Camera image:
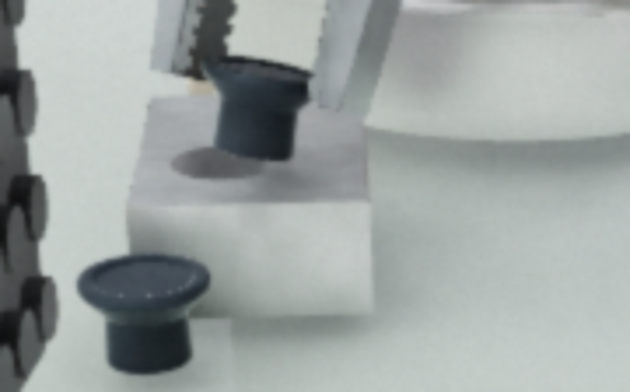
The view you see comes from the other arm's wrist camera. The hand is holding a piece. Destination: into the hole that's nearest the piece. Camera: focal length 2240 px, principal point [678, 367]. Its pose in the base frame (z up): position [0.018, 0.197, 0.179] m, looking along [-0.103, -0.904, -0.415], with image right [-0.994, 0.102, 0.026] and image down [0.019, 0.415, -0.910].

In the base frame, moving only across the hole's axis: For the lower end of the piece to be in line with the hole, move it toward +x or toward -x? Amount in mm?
+x, 7 mm
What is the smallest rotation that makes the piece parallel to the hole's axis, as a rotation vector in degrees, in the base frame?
[-9, 11, 0]
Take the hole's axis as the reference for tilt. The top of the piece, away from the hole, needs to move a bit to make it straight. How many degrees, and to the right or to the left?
12.0° to the left
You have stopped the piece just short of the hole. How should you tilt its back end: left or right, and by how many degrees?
Left, 12.0°
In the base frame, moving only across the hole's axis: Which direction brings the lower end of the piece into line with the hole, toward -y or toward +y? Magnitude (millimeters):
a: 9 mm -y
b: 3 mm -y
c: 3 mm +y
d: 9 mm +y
a
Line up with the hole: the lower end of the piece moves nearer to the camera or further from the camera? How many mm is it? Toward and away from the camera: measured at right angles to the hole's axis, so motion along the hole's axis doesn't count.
Further, 10 mm
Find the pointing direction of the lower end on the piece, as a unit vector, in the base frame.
[0.19, 0.15, -0.97]
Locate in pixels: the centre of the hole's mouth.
[223, 162]
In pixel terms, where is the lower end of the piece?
[252, 151]
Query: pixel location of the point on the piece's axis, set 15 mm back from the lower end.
[263, 78]
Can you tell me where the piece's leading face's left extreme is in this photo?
[211, 144]
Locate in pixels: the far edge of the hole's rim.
[223, 145]
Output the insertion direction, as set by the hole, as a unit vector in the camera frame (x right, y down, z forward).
[-0.03, 0.91, 0.41]
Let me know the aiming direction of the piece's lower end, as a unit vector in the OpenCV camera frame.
[-0.20, 0.95, 0.25]
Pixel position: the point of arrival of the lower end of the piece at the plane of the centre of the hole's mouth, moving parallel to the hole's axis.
[253, 176]
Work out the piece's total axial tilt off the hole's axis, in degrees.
14.2 degrees
